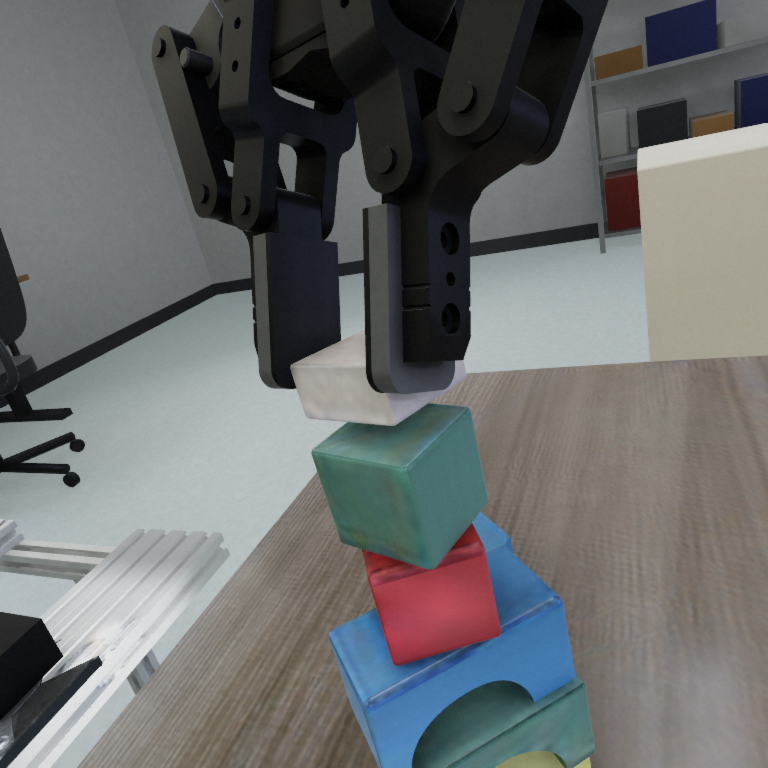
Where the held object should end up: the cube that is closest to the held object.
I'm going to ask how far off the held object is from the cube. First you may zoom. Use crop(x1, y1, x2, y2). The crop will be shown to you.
crop(230, 270, 500, 540)
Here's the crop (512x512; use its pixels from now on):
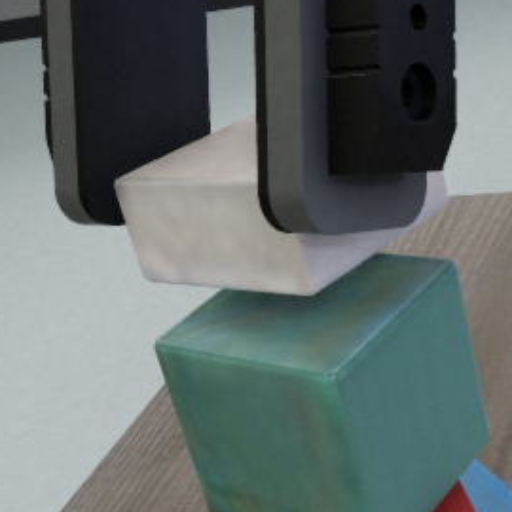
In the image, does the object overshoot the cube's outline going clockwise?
Yes.
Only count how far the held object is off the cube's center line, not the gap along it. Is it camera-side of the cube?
No.
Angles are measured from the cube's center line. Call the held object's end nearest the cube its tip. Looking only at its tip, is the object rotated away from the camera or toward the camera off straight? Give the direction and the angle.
Toward the camera, 5.2°
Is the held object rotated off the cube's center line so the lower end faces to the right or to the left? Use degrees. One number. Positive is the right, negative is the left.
0.7
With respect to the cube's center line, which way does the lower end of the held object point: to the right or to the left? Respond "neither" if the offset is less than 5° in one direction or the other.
neither
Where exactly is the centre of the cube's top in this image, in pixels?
(303, 298)
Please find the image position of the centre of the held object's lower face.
(296, 245)
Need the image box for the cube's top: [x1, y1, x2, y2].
[143, 238, 461, 376]
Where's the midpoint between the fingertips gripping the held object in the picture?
(232, 169)
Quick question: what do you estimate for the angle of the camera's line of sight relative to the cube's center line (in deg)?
63.9
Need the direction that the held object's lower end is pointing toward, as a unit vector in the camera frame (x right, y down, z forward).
[0.25, 0.93, 0.29]
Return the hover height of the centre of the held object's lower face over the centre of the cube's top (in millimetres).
5
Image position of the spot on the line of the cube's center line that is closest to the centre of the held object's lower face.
(294, 263)
